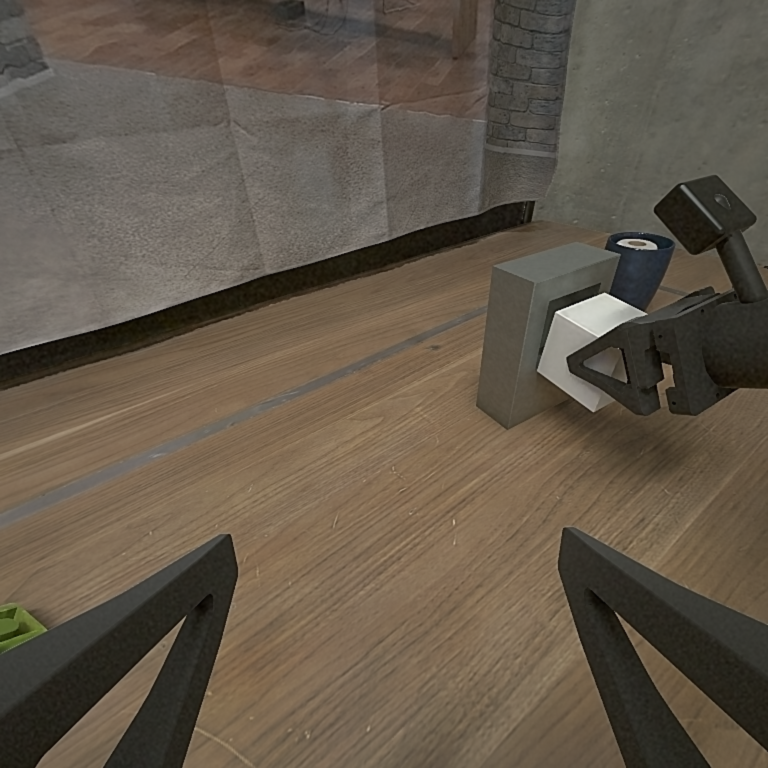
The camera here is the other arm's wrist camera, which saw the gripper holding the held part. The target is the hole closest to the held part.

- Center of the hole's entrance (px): [567, 327]
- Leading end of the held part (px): [569, 332]
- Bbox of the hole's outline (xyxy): [534, 282, 601, 370]
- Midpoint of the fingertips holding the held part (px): [593, 352]
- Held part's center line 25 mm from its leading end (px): [592, 346]
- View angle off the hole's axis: 61°
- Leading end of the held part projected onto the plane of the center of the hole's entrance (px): [565, 330]
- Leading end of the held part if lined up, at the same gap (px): [572, 329]
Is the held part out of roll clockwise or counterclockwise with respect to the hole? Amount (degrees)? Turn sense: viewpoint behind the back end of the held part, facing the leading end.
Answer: 1° counterclockwise
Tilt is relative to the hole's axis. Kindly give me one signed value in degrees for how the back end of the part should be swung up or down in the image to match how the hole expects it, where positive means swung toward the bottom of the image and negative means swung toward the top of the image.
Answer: -6°
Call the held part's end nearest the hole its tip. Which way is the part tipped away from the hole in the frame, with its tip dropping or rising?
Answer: rising
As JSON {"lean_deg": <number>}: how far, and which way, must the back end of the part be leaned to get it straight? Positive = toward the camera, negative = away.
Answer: {"lean_deg": 2}
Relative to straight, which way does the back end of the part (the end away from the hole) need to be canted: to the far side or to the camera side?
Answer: Camera side
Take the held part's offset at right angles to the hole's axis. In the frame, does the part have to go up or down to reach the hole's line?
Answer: It has to go up in the frame.
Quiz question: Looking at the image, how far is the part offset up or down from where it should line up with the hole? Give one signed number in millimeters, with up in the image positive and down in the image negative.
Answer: -4 mm
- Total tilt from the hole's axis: 6°
